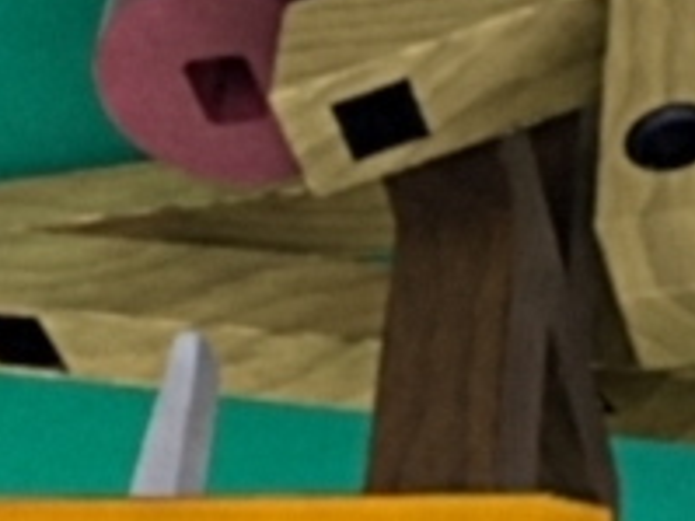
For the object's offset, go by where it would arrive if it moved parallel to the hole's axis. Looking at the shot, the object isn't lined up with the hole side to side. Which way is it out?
Right

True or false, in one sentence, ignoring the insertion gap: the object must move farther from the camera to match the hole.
False, it must not move farther from the camera.

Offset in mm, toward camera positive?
-5.5 mm
